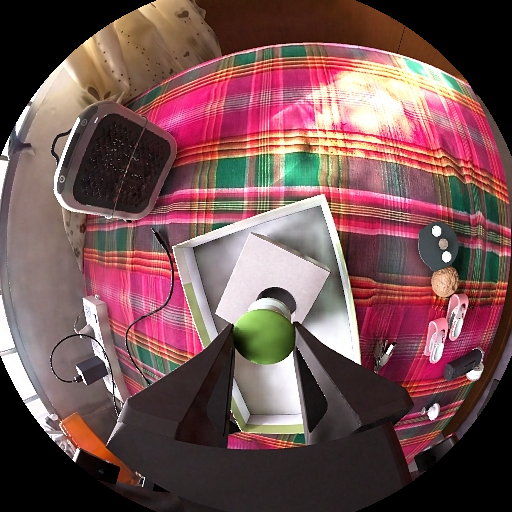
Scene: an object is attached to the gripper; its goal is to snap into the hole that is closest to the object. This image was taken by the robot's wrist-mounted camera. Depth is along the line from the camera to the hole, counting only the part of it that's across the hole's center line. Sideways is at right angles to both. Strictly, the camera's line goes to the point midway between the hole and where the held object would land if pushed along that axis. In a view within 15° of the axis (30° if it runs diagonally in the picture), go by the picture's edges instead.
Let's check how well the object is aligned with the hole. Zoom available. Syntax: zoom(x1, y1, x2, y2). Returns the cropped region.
zoom(210, 250, 320, 360)
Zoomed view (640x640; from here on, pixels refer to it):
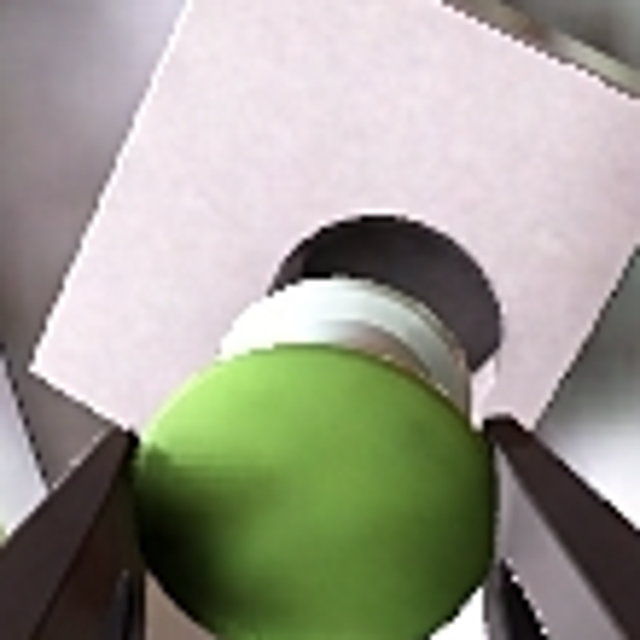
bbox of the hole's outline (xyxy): [262, 214, 503, 445]
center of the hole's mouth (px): (380, 334)
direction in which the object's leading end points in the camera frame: [0.15, -0.07, 0.99]
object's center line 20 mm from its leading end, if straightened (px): (298, 468)
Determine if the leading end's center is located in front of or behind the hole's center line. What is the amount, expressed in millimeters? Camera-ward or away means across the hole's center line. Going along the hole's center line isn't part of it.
2.3 mm behind
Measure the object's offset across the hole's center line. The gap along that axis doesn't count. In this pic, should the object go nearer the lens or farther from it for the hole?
Nearer
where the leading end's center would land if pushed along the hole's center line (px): (373, 348)
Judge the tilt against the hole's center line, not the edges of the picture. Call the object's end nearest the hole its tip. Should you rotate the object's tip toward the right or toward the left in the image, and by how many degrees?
Toward the right, 7.1°
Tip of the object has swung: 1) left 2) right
1
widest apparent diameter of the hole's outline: 244 px
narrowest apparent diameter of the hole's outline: 227 px
